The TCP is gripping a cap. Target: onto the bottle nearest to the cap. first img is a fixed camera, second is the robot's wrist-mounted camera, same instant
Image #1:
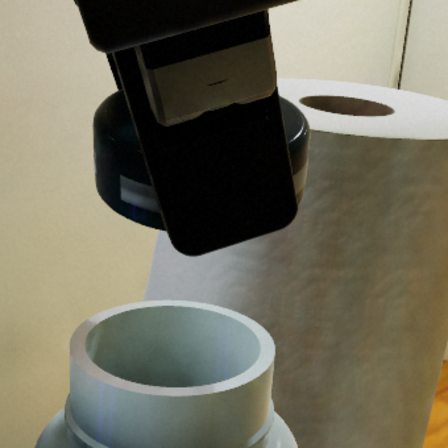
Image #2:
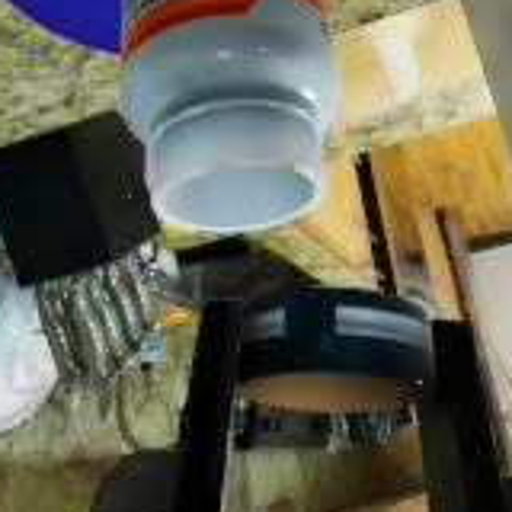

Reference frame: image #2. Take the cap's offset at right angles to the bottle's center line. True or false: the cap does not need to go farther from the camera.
True
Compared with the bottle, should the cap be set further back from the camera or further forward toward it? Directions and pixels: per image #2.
Further forward
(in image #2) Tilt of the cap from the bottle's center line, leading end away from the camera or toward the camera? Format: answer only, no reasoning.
Away
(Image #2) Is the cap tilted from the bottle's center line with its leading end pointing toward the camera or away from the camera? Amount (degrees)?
Away, 5 degrees
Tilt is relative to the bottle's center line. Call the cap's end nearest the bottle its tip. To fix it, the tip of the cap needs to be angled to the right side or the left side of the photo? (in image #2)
It needs to be angled to the left side.
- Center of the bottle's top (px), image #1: (174, 342)
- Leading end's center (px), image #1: (201, 183)
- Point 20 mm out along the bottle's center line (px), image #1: (178, 237)
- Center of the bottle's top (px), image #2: (242, 199)
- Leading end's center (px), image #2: (333, 319)
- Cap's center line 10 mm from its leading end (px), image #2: (332, 372)
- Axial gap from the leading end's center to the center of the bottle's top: 24.4 mm
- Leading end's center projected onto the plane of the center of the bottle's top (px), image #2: (316, 206)
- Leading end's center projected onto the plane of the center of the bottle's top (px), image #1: (194, 300)
